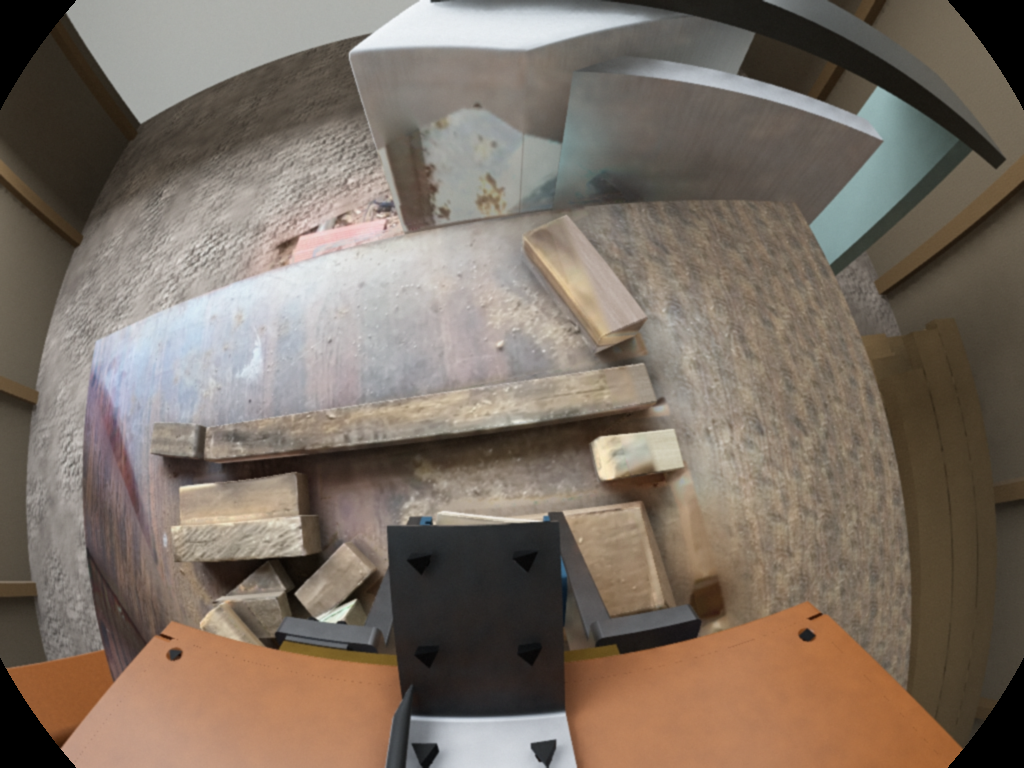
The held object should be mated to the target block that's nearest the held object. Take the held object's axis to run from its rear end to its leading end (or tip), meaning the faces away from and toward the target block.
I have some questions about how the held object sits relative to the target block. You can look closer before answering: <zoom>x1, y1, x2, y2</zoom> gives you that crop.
<zoom>290, 188, 870, 768</zoom>
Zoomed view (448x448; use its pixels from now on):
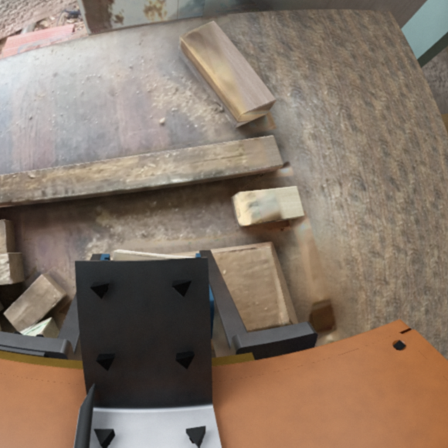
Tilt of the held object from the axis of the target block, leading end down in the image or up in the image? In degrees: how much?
1° up
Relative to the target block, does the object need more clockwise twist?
No.
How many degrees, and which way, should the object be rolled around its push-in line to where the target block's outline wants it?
11° counterclockwise.
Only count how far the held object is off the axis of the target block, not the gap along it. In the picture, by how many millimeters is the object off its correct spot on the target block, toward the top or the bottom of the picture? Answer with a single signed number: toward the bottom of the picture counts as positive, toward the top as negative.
-18.5 mm
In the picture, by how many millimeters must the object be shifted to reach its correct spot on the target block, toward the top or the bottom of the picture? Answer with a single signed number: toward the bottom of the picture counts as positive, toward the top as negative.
+18.5 mm
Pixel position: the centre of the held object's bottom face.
x=154, y=275
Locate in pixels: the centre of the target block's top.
x=192, y=301
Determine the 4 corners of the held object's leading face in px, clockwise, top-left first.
x=117, y=249, x=195, y=257, x=191, y=299, x=113, y=291
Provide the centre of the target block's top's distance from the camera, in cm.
19.4 cm
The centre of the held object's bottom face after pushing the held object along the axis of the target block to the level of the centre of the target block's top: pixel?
x=155, y=272
